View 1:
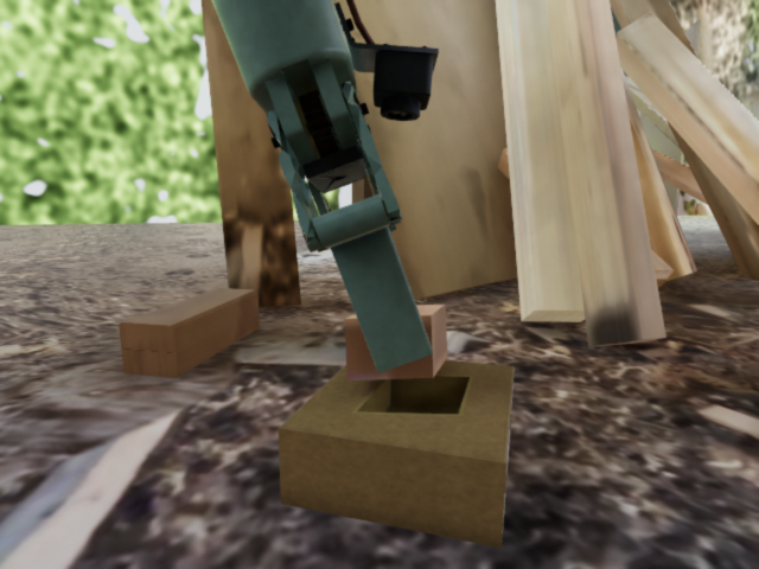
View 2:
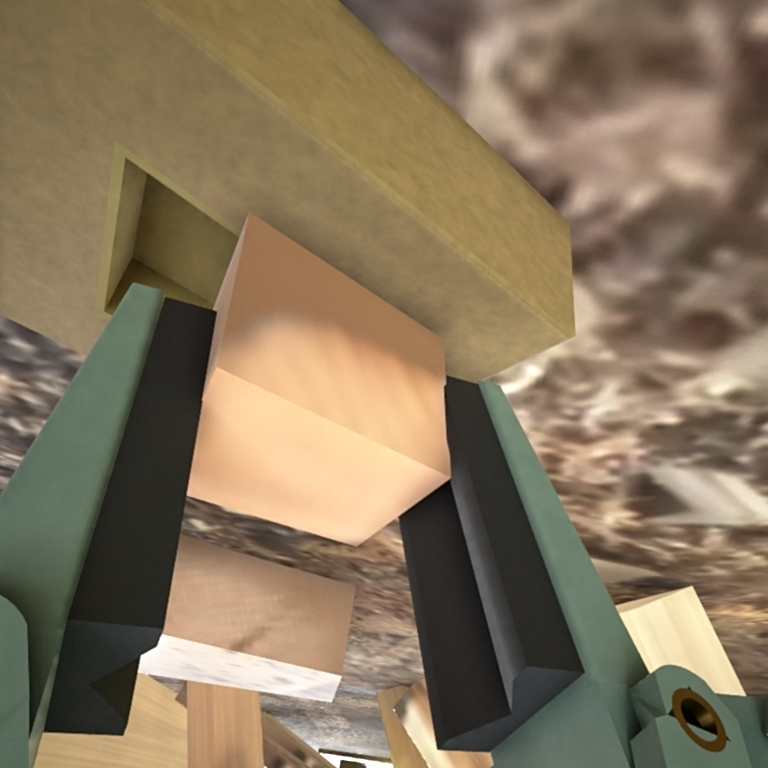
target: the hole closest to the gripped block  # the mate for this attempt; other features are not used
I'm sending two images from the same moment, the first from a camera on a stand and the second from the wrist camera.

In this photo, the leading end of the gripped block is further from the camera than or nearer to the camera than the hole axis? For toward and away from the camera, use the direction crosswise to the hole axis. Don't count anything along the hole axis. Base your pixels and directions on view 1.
further
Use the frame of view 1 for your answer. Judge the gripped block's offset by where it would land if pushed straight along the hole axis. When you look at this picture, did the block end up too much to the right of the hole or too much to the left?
left
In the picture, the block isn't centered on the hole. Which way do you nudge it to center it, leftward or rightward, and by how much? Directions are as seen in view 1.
Rightward, 7.5 mm
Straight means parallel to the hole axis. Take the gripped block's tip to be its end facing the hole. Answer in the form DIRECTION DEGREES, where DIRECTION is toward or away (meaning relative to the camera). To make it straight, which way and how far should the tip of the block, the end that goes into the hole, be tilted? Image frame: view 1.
away 6
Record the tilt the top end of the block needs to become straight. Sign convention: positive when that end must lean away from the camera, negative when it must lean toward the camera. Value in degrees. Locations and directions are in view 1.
-6°
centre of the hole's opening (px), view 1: (418, 392)
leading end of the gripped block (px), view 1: (401, 368)
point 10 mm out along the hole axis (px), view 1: (418, 370)
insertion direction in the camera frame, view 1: [-0.01, 0.98, 0.18]
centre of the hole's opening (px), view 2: (221, 308)
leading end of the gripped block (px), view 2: (317, 342)
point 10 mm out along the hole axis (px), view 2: (205, 352)
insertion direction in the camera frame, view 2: [0.13, -0.82, 0.56]
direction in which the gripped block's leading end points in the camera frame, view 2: [0.01, -0.82, 0.57]
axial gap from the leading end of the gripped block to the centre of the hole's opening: 4.6 mm
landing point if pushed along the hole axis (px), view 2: (322, 322)
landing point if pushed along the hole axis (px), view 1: (401, 377)
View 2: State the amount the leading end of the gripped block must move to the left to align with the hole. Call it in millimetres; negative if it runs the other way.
17.5
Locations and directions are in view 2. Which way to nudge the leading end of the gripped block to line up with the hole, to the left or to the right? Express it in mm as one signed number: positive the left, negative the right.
17.5
